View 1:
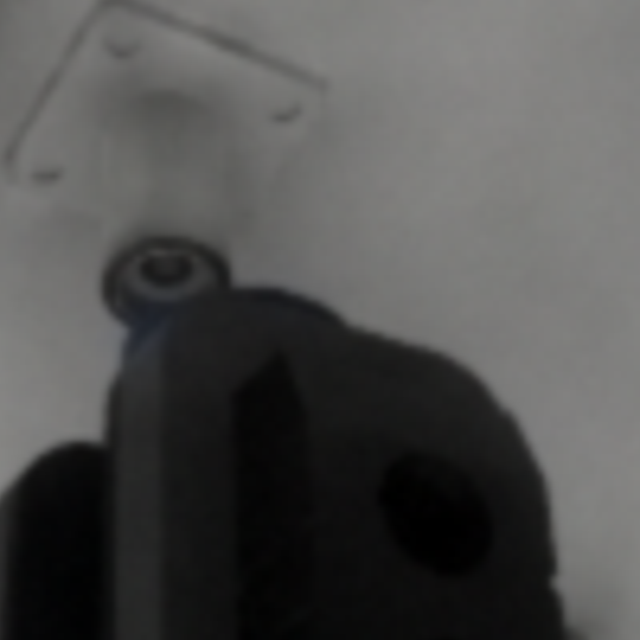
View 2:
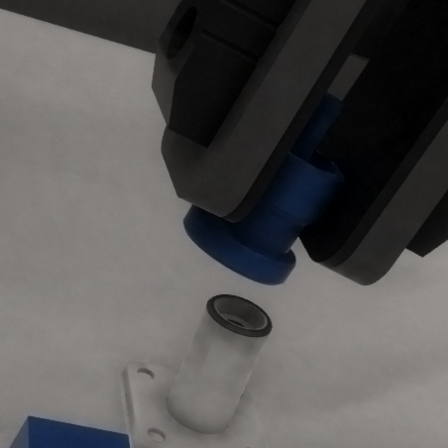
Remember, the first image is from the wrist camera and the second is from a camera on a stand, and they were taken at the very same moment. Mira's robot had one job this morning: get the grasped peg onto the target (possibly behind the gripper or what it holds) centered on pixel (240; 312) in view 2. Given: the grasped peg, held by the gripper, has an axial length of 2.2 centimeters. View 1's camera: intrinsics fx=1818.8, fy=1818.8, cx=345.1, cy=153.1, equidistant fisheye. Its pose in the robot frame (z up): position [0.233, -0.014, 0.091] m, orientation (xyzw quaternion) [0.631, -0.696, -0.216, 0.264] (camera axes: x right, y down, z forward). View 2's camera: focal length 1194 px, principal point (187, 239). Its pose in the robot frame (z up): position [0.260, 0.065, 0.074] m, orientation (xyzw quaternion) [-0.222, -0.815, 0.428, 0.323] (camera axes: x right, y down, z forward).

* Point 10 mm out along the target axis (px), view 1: (171, 407)
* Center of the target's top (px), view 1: (167, 291)

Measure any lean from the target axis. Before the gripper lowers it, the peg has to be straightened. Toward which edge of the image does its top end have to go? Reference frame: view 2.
Left

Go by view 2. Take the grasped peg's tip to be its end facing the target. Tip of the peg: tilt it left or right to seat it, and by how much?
Right by 9°
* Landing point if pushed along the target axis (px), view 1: (232, 279)

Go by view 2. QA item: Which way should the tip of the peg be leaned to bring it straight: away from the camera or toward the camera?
The tip should be leaned 9° away from the camera.

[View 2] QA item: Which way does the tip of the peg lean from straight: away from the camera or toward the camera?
The tip leans 9° toward the camera.
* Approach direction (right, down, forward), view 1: [-0.09, -0.63, 0.77]

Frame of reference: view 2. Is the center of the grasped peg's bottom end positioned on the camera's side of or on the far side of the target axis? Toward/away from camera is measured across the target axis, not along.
Far side

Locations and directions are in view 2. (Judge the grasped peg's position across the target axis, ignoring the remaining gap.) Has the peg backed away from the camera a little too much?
Yes
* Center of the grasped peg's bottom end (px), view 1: (237, 346)
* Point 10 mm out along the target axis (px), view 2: (271, 243)
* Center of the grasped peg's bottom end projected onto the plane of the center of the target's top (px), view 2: (215, 293)

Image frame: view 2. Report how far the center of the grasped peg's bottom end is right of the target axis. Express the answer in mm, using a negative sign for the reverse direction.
-3.7

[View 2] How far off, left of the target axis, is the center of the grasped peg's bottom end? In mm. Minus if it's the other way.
3.7
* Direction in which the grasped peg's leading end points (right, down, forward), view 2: [-0.51, 0.82, 0.28]
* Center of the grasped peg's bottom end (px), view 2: (232, 252)
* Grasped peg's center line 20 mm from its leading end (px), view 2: (321, 111)

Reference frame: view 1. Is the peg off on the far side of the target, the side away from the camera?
No

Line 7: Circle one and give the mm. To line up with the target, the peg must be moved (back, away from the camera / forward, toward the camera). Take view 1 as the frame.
Back, away from the camera, 0.8 mm
